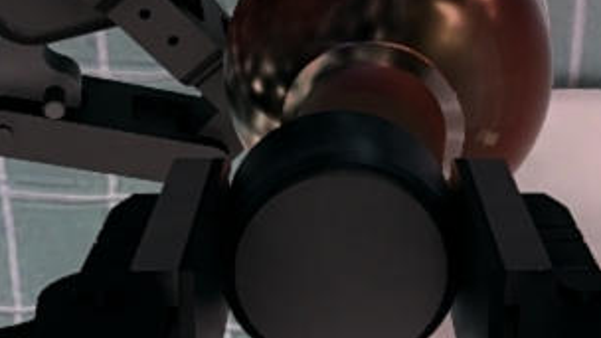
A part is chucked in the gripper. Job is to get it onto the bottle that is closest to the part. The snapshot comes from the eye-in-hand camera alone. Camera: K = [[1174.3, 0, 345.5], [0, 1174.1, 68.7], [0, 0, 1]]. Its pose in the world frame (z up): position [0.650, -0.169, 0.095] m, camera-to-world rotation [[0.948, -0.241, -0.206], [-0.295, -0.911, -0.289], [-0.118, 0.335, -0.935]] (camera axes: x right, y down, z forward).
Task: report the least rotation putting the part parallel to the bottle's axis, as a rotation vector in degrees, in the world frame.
[-1, -8, 0]
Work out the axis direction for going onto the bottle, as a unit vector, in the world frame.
[0.00, 0.00, -1.00]
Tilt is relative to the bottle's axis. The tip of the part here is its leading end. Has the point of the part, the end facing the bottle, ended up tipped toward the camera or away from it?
Away from it
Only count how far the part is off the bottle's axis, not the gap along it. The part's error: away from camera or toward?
Toward the camera.
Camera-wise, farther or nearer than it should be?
Nearer
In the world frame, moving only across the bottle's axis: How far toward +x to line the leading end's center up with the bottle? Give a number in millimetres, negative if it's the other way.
-0.6
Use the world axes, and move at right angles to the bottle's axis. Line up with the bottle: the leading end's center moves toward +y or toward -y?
-y
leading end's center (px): (338, 215)
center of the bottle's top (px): (362, 166)
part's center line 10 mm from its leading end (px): (340, 248)
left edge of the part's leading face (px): (227, 191)
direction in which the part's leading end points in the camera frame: [-0.02, -0.31, 0.95]
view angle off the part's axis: 25 degrees
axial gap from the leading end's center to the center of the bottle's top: 25.0 mm
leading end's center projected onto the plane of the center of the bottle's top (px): (358, 142)
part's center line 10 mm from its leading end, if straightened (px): (329, 250)
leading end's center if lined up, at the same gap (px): (343, 241)
